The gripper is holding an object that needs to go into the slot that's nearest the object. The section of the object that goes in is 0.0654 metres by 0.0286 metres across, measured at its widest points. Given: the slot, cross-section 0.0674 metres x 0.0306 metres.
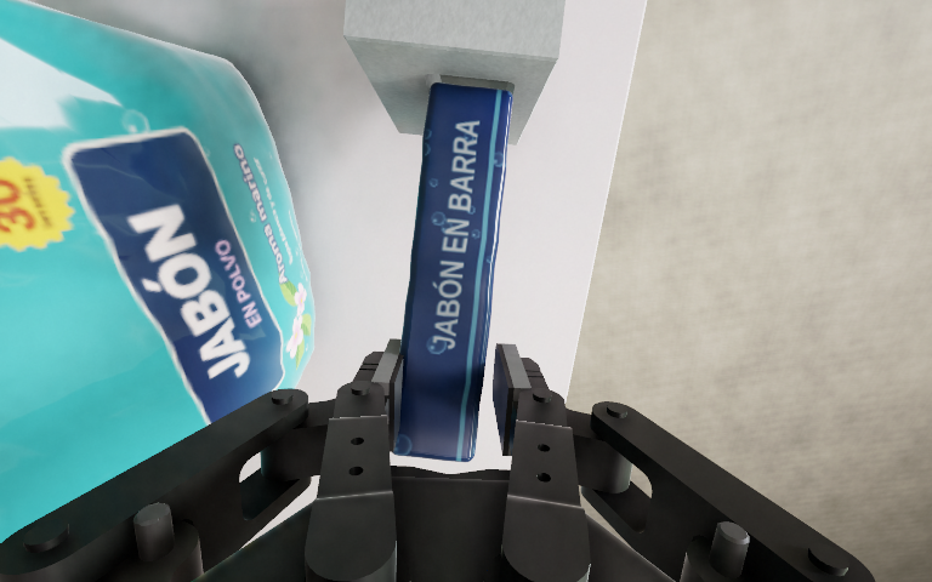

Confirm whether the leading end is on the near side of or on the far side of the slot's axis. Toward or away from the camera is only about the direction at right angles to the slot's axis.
near side

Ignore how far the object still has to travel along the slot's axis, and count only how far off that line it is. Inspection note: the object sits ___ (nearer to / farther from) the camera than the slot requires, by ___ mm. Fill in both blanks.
Nearer to, 3 mm

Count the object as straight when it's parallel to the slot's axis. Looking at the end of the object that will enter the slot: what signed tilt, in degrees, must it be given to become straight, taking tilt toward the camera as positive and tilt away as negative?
6°

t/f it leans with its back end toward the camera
true

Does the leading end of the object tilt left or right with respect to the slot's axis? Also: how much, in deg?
right, 1°

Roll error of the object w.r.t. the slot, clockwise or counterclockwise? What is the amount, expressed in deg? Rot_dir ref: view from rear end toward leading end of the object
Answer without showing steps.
clockwise, 1°

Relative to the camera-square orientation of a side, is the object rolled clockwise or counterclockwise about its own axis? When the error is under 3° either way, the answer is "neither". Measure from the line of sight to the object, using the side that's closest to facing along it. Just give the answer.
neither

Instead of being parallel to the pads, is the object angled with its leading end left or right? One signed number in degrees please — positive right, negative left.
4

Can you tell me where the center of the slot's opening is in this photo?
(469, 110)

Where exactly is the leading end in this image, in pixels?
(469, 121)

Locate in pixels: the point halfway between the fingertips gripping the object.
(451, 373)

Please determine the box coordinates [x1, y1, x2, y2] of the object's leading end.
[431, 77, 514, 151]

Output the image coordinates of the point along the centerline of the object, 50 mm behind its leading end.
(455, 246)

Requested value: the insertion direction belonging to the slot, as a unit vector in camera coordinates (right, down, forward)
[0.10, -0.99, -0.09]

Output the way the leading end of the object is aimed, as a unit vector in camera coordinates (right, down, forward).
[0.11, -0.99, 0.01]

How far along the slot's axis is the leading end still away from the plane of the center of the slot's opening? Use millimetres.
5 mm

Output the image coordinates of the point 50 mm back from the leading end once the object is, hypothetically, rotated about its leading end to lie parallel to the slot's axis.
(456, 247)

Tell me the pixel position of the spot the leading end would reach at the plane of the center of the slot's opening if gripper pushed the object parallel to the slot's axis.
(470, 108)

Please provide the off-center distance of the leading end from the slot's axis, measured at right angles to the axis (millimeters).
3 mm
